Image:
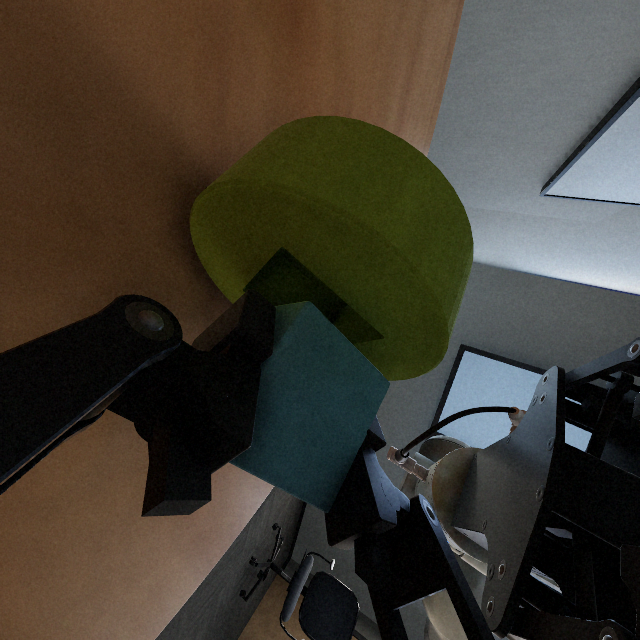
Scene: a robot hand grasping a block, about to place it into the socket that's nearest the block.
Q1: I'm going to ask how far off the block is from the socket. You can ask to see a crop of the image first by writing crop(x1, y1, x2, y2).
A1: crop(100, 170, 440, 510)
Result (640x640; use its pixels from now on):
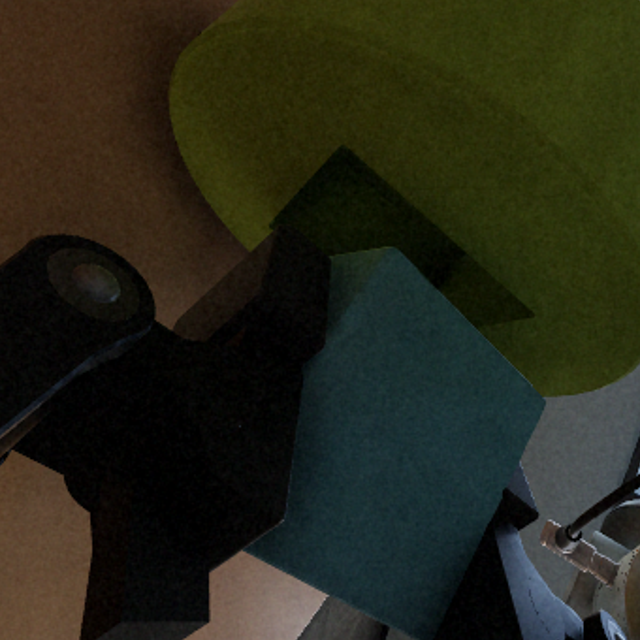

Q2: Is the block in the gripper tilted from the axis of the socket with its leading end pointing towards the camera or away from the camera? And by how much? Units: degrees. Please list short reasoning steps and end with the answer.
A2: If it were straight, the block would be seen about 69° from end-on
It's seen about 72° from end-on
Its rear end leans 72 - 69 = 3° away from the camera, so its leading end points towards the camera
Answer: 3 deg towards

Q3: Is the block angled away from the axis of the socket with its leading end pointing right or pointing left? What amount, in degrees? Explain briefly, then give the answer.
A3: Leading end at (407, 325)
30 mm back along its center line: (273, 532)
If it were straight, that would be at (283, 541)
The difference has a component of 12.1 px left
At about 8.75 px/mm, that's 12.1 / 8.75 = 1.4 mm
Its rear end leans asin(1.4 / 30) = 3° that way, so its leading end points right
Answer: 3 deg right

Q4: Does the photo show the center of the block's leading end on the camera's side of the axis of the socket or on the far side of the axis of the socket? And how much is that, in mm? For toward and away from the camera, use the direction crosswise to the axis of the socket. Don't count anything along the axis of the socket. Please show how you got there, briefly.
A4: Leading end at (407, 325), socket at (386, 265)
Gap along the axis ≈ 5.1 mm
Pushed straight in, it lands at (424, 296)
Its miss has a component of 6.6 px away from the camera
Scale that way ≈ 3.07 px/mm
Offset = 6.6 / 3.07 = 2.1 mm
Answer: 2.1 mm to the far side

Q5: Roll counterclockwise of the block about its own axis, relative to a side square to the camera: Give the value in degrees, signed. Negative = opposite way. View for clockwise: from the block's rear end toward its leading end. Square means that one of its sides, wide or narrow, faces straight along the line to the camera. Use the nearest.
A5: -30

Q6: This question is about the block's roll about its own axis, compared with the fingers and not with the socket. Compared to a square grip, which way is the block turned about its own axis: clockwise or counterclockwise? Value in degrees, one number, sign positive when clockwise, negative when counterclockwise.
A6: 0

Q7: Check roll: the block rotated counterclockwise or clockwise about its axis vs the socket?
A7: Clockwise

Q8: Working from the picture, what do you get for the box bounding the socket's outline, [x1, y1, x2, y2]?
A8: [267, 142, 537, 338]

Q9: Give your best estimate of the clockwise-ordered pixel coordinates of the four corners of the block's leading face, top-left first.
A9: (286, 260), (394, 242), (550, 401), (414, 372)

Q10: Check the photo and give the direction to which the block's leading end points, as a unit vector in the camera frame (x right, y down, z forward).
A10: [0.51, -0.77, 0.38]

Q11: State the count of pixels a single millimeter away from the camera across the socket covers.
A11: 3.2

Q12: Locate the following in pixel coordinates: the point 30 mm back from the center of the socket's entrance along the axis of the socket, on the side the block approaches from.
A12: (258, 467)

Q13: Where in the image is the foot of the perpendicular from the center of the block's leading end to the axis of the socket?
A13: (367, 294)
